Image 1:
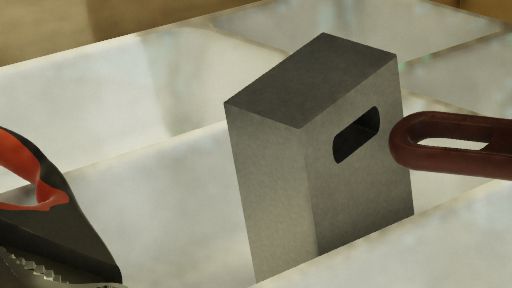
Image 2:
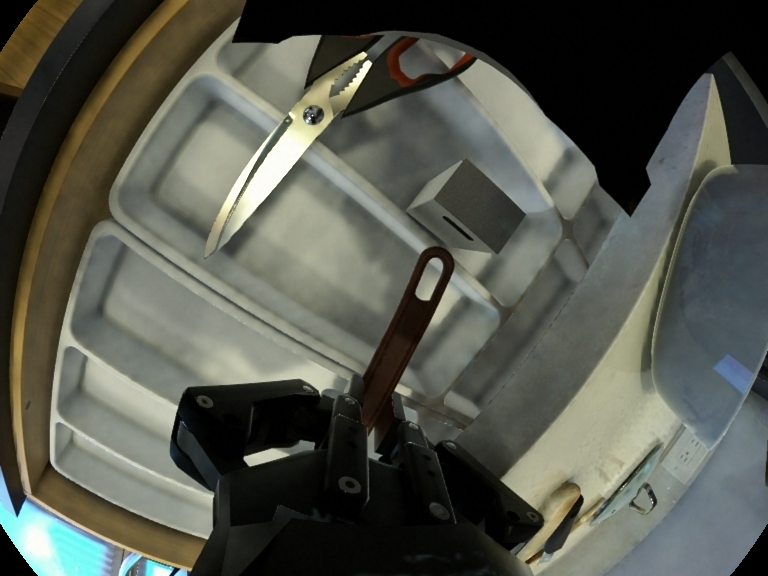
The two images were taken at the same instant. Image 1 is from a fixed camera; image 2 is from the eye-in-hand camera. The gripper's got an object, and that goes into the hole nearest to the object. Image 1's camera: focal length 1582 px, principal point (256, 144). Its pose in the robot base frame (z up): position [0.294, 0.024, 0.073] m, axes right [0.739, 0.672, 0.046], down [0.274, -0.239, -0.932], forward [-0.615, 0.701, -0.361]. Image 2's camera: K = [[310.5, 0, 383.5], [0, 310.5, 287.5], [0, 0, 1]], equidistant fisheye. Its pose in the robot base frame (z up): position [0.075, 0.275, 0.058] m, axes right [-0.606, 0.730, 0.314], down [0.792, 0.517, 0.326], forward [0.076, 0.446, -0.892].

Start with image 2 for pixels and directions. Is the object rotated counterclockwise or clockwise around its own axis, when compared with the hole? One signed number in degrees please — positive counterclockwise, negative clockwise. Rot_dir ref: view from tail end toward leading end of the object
5

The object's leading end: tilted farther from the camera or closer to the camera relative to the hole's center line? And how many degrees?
0°

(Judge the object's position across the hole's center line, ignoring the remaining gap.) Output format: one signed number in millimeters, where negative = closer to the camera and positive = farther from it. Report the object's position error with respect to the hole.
-5

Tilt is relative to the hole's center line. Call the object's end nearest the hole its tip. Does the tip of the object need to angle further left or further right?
Further right

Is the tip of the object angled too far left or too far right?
Too far left

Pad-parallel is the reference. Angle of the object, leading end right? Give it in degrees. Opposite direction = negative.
-1

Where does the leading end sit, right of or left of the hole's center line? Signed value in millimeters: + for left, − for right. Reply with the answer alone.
0
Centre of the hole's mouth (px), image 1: (356, 134)
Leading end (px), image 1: (391, 136)
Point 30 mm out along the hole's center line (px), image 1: (441, 164)
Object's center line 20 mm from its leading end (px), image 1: (457, 144)
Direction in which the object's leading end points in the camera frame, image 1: [-0.85, -0.11, 0.51]
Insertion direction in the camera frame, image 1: [-0.74, -0.27, 0.61]
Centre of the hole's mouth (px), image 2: (458, 228)
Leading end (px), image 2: (443, 247)
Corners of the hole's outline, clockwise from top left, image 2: (440, 216), (445, 215), (475, 241), (469, 240)
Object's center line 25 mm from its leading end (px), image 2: (423, 290)
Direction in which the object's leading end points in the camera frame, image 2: [0.42, -0.91, -0.05]
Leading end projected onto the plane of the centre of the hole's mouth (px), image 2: (459, 226)
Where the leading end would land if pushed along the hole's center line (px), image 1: (352, 122)

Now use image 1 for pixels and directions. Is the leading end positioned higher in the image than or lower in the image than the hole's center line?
Higher

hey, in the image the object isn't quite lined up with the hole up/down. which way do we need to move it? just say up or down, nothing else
down

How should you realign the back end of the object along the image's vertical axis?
Tilt it down

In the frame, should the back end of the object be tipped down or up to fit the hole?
down
